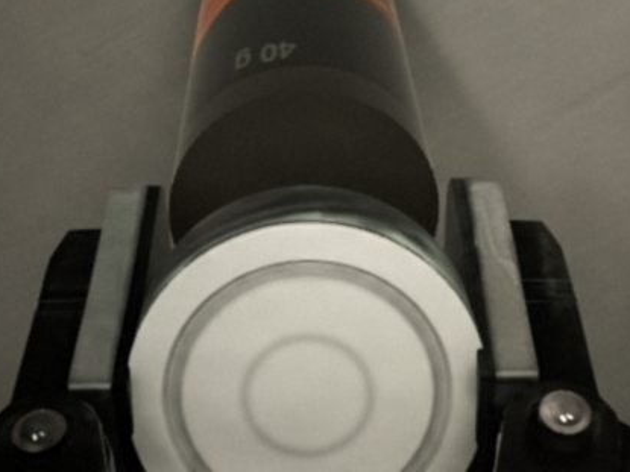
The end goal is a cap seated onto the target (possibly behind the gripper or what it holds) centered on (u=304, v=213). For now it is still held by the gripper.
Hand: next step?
Tilt the cap's rear end 10.4° away from the camera, pivoting on its leading end. Move the cap 3.5 mm away from the camera. Then push it straight on.
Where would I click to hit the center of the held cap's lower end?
(307, 345)
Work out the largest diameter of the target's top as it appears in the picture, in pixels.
269 px
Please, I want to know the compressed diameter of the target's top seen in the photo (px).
234 px
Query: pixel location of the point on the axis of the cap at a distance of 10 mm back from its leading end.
(307, 384)
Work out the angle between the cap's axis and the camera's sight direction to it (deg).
25.4°
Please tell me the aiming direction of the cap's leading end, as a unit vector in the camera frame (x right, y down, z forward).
[-0.03, -0.20, 0.98]
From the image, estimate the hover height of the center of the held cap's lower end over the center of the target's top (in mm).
37.3 mm
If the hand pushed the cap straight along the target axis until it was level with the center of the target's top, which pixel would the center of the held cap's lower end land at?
(302, 193)
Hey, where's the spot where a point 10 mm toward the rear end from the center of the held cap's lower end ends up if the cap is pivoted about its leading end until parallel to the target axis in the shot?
(308, 398)
